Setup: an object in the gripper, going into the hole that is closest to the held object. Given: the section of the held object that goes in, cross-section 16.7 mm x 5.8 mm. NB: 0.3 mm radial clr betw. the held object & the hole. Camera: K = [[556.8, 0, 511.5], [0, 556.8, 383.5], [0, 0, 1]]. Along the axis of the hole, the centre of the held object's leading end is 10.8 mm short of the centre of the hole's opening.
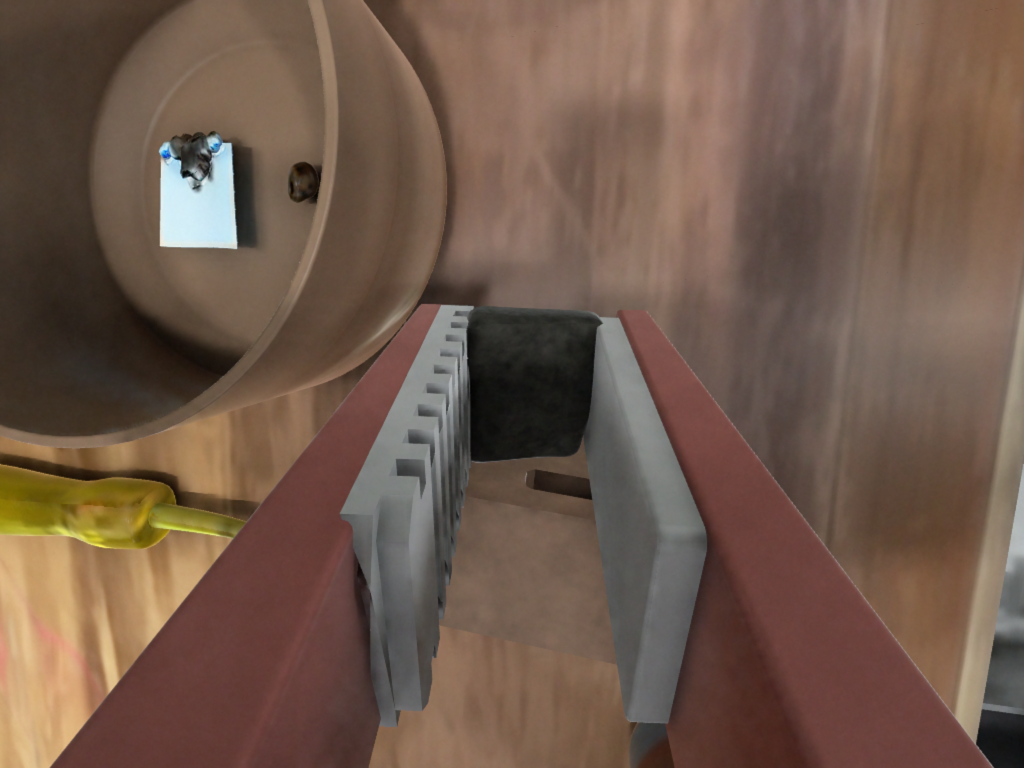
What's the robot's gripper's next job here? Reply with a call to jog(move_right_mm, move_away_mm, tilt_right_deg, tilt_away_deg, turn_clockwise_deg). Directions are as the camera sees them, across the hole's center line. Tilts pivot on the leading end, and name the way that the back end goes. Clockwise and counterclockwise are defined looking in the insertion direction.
jog(8.8, 12.1, -1, 11, 20)

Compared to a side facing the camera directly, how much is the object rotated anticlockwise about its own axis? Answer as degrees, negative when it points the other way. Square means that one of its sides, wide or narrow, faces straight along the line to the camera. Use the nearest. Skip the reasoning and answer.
14.1

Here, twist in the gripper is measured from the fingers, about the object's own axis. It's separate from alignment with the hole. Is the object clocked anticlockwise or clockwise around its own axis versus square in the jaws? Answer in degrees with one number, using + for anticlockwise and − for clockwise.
10.6

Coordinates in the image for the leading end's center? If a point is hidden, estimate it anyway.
(522, 454)

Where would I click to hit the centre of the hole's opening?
(577, 486)

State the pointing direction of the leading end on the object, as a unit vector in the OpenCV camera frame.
[-0.09, 0.85, 0.53]

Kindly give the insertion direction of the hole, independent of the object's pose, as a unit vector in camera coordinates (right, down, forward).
[-0.10, 0.93, 0.36]

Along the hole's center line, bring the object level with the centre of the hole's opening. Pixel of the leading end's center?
(514, 520)
